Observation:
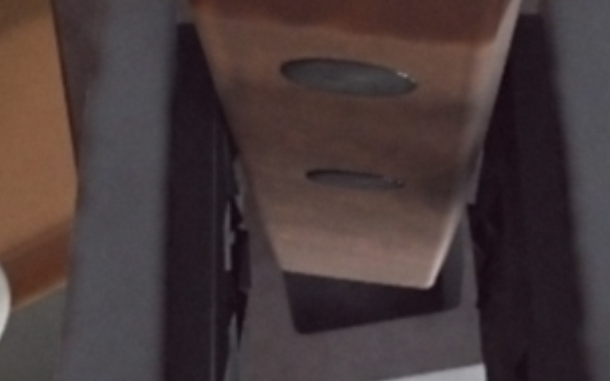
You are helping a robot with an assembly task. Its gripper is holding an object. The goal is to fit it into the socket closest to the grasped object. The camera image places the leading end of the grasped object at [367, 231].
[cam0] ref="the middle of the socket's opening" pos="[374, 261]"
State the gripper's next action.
Tilt the object's rear end 3° right and 6° toward the top of the picture, pivoting on its leading end. Roll it 17° counterclockwise, as seen from its rear end. Shift the object 1.6 mm right. Then push it straight in.
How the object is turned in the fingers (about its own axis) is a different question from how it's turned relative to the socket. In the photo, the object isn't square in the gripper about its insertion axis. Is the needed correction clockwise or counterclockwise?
Counterclockwise
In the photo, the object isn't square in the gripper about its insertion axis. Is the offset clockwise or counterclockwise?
Clockwise
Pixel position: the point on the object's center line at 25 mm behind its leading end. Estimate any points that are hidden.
[368, 190]
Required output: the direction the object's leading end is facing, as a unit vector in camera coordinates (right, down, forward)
[-0.02, 0.12, 0.99]
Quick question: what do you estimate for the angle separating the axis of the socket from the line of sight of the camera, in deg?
13
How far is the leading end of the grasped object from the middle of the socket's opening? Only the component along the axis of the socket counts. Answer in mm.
Can't tell exactly from nearly end-on: probably 5 to 23 mm. A look from the side would settle it.
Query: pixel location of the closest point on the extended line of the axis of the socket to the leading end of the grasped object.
[384, 227]
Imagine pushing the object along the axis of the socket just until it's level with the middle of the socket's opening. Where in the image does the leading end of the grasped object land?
[359, 265]
